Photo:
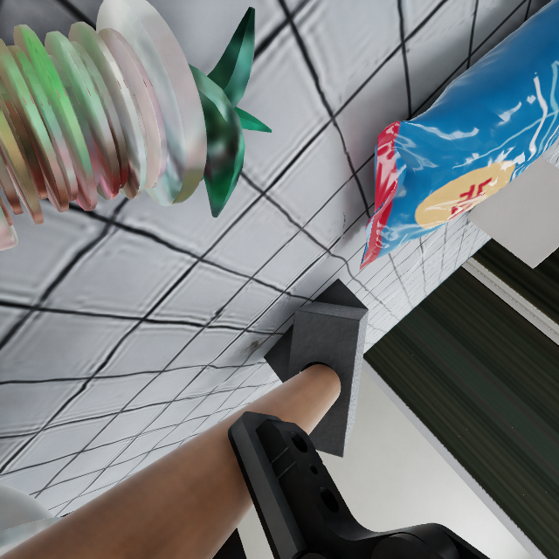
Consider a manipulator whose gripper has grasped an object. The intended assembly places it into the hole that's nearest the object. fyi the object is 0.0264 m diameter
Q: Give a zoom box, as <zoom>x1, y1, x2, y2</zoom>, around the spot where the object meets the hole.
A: <zoom>250, 340, 390, 480</zoom>
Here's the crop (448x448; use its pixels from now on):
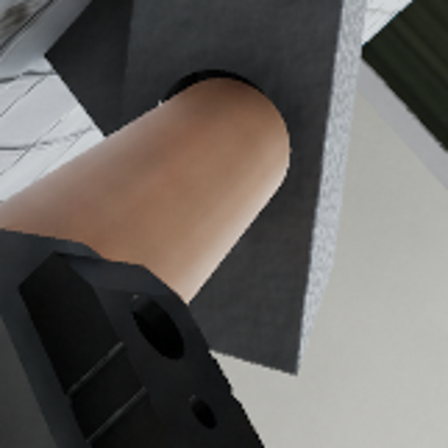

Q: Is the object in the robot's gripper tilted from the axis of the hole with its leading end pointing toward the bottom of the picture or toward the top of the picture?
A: down

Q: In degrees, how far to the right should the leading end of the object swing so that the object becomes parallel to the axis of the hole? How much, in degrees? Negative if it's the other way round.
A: -1

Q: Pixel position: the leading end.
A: [225, 143]

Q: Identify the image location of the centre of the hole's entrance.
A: [218, 134]

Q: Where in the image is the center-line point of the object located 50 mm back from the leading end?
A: [152, 208]

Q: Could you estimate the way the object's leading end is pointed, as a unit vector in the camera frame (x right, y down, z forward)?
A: [0.34, 0.07, 0.94]

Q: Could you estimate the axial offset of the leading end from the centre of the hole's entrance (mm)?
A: 4.9 mm

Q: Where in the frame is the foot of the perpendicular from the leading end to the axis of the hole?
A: [212, 142]

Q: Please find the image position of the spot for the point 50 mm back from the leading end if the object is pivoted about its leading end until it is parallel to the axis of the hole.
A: [155, 242]

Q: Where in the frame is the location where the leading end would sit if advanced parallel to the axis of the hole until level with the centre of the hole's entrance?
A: [231, 136]

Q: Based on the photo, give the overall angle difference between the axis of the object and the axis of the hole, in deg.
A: 6°
